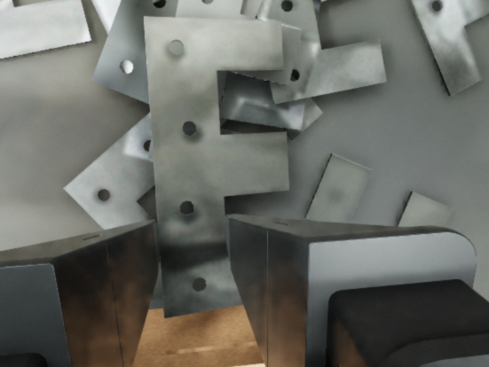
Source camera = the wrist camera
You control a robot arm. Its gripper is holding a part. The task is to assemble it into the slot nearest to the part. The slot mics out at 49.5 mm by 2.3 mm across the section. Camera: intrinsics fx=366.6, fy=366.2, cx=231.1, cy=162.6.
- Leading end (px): (232, 305)
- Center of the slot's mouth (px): (234, 345)
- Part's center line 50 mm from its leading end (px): (224, 168)
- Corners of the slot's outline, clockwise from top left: (162, 351), (302, 336), (304, 340), (162, 355)
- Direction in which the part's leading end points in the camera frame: [0.06, 1.00, 0.05]
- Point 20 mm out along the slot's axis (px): (231, 290)
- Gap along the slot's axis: 1.16 cm
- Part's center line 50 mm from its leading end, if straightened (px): (225, 168)
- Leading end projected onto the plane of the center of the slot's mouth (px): (233, 336)
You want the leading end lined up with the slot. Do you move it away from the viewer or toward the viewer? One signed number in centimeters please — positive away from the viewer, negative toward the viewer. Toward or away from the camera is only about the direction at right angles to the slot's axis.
-0.59
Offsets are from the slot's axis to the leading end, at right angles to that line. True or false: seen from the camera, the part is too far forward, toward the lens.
False
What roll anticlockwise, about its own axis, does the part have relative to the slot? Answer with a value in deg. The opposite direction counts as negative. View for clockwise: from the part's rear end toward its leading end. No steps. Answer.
+9
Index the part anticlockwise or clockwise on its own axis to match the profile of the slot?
Clockwise
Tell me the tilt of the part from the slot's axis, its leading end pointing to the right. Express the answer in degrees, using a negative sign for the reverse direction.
+1
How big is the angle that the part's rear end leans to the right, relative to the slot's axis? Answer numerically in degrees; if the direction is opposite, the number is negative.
-1
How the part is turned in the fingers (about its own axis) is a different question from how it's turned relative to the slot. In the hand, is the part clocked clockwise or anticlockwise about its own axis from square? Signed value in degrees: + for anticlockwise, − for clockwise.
+9
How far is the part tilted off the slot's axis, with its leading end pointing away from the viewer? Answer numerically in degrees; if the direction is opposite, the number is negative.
-2
